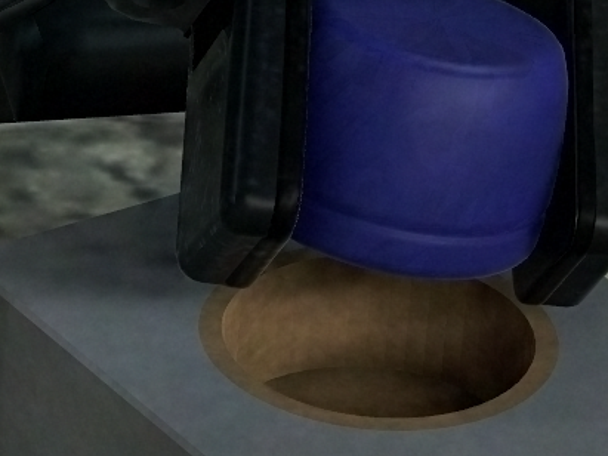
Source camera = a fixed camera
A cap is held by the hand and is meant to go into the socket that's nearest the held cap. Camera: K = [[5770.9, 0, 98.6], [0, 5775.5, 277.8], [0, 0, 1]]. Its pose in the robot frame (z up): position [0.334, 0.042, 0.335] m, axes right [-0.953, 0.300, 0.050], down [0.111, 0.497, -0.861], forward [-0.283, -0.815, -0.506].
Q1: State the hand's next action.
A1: Tilt the cap's back end 7 degrees left and 7 degrees closer to the camera, pivoting on its leading end. Then push it straight in.
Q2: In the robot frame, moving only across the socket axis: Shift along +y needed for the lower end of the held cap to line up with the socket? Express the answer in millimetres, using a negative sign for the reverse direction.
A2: -0.2
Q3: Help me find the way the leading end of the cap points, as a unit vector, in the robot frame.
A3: [0.16, 0.06, -0.99]
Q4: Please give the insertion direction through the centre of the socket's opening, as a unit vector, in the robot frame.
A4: [0.00, 0.00, -1.00]
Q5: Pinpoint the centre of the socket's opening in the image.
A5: [378, 334]
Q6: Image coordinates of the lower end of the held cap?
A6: [389, 225]
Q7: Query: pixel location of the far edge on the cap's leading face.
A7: [391, 170]
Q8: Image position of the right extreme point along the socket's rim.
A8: [537, 348]
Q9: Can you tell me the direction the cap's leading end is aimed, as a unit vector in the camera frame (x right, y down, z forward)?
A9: [-0.18, 0.90, 0.40]
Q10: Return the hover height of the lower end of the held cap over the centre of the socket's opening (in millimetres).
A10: 13.2 mm
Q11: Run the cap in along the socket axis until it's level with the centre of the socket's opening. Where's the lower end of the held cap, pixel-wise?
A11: [379, 335]
